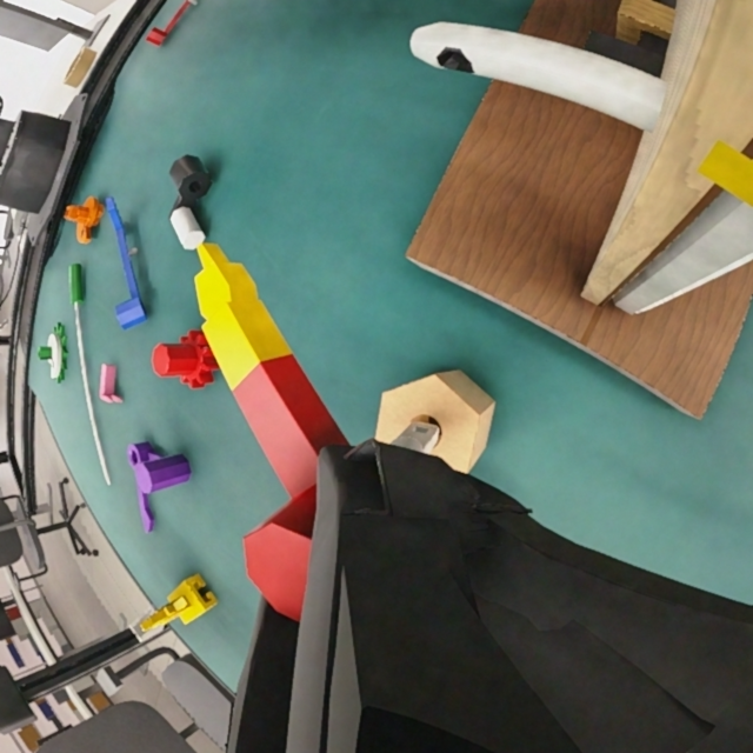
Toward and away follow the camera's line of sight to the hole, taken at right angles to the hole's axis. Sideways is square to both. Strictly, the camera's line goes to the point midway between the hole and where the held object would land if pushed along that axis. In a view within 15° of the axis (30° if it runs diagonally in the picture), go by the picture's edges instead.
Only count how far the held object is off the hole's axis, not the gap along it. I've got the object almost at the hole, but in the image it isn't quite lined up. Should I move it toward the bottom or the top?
bottom

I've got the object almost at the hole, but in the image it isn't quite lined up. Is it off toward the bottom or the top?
top

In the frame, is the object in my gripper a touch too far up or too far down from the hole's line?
up

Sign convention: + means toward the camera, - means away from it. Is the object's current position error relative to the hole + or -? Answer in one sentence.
The error is +.

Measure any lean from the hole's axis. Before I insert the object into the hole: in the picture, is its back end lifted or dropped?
Dropped

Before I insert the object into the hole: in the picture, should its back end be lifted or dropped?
Lifted

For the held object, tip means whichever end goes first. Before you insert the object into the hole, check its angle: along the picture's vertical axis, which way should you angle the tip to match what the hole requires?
Down
